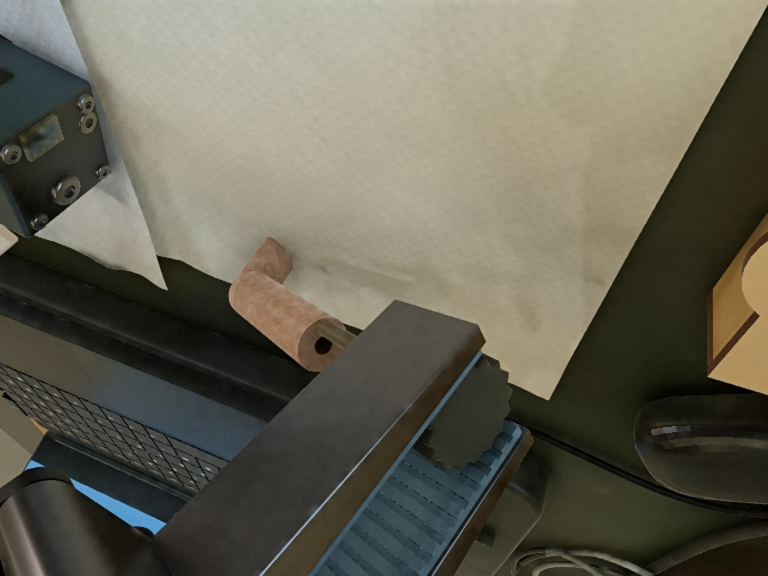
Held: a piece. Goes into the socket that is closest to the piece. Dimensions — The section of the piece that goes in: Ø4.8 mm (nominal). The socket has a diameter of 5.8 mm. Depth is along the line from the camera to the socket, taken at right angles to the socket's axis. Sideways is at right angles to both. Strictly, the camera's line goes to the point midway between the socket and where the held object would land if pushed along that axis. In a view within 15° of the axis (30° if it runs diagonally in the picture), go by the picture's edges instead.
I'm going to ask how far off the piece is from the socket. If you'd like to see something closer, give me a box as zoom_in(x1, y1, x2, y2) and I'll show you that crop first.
zoom_in(240, 260, 370, 390)
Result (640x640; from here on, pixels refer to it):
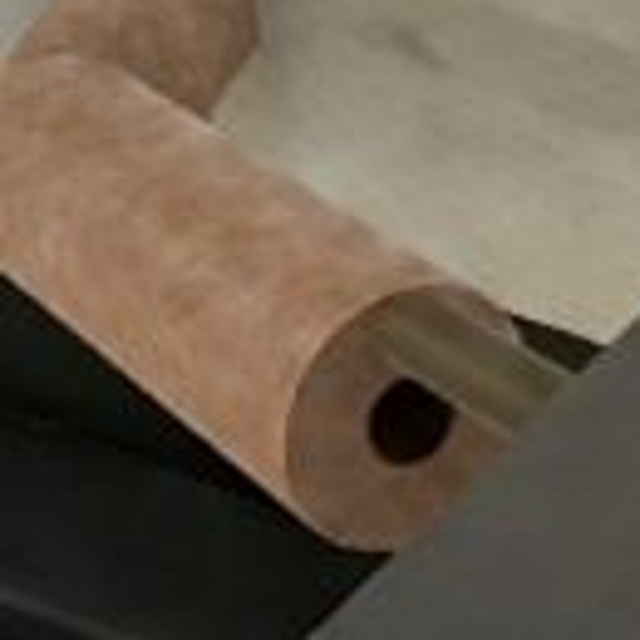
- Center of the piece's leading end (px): (410, 328)
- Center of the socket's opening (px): (411, 419)
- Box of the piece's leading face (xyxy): [374, 289, 445, 367]
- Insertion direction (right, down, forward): [-0.58, -0.27, 0.77]
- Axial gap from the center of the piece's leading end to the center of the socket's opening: 4.8 mm
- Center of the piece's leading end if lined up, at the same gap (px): (450, 447)
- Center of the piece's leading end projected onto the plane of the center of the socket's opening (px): (371, 302)
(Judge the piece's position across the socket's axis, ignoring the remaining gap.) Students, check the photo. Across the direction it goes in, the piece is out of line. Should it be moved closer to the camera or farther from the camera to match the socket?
Farther
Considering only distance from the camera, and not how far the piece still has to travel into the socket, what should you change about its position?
Move it farther from the camera
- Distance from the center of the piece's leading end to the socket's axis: 8.7 mm
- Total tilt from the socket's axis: 2 deg
